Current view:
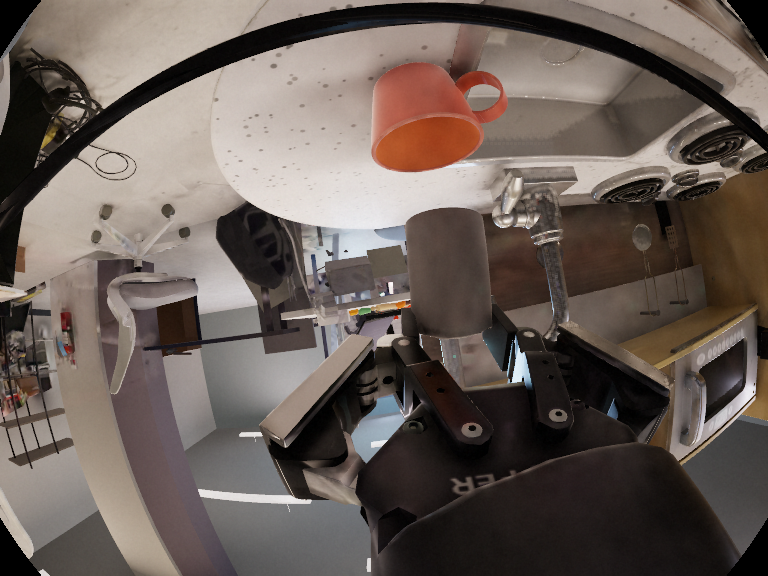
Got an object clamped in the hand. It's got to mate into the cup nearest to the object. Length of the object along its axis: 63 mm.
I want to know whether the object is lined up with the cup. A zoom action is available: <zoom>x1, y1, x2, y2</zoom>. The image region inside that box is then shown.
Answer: <zoom>220, 110, 570, 460</zoom>
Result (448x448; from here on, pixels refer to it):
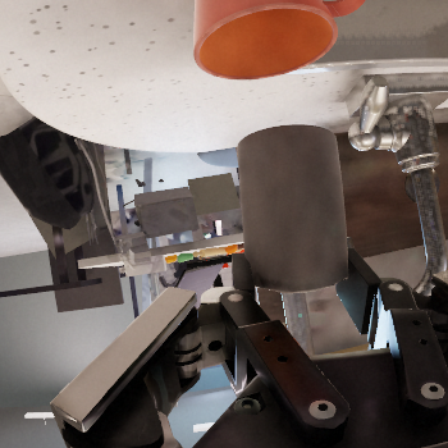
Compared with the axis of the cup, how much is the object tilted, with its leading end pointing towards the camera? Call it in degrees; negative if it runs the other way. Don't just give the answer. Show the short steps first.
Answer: If it were straight, the object would be seen about 75° from end-on
It's seen about 71° from end-on
Its tail end leans 75 - 71 = 4° towards the camera, so its leading end points away from the camera
Answer: -4
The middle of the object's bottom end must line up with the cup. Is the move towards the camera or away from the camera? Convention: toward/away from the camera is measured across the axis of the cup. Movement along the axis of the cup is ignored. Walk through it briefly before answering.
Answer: Leading end at (286, 142), cup at (267, 48)
Gap along the axis ≈ 33.7 mm
Pushed straight in, it lands at (270, 73)
Its miss has a component of 25.5 px away from the camera
Scale that way ≈ 1.04 px/mm
Offset = 25.5 / 1.04 = 24.5 mm
Answer: Towards
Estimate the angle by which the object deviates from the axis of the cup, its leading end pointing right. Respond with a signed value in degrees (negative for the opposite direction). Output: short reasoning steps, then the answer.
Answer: Leading end at (286, 142)
50 mm back along its center line: (297, 259)
If it were straight, that would be at (308, 258)
The difference has a component of 11.2 px left
At about 2.41 px/mm, that's 11.2 / 2.41 = 4.6 mm
Its tail end leans asin(4.6 / 50) = 5° that way, so its leading end points right
Answer: 5
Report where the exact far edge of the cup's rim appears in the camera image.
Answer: (273, 75)
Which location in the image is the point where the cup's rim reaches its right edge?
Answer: (333, 35)
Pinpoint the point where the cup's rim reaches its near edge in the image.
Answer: (257, 11)
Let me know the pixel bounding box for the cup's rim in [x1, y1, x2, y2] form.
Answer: [199, 10, 332, 78]
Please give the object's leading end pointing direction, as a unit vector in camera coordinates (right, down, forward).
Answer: [-0.05, -0.99, 0.14]
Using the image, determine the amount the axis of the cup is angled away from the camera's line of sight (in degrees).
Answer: 61°
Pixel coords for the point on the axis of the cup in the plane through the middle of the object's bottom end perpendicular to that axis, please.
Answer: (285, 126)
